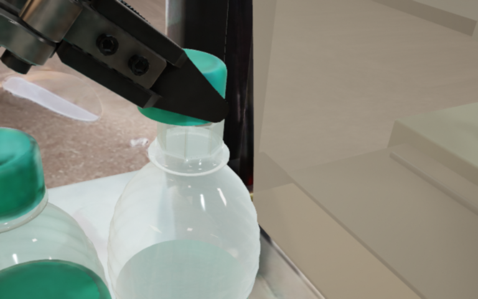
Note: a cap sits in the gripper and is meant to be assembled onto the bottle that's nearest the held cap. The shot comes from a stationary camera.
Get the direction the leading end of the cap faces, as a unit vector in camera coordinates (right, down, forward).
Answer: [-0.12, 0.87, 0.48]
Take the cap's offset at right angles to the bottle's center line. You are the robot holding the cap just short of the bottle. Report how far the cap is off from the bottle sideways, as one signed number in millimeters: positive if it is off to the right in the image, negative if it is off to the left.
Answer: -3.9 mm
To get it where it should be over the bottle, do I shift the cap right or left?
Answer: right
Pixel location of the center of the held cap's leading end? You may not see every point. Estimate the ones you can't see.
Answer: (180, 107)
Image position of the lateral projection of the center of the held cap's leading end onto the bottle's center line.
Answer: (191, 100)
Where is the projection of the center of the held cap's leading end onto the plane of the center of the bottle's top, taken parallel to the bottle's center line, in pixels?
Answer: (179, 121)
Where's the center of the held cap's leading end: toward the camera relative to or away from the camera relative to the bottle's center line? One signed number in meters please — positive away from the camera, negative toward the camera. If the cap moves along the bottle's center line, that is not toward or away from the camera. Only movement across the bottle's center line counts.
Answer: -0.0063
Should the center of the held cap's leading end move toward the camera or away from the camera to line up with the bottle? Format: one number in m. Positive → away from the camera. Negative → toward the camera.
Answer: 0.0063
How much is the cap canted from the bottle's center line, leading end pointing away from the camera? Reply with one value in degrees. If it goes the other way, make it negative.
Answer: -1
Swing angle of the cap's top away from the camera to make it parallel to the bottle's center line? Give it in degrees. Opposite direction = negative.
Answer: -1
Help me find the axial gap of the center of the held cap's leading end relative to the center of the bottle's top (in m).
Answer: 0.0055
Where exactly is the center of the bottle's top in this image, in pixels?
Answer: (190, 114)
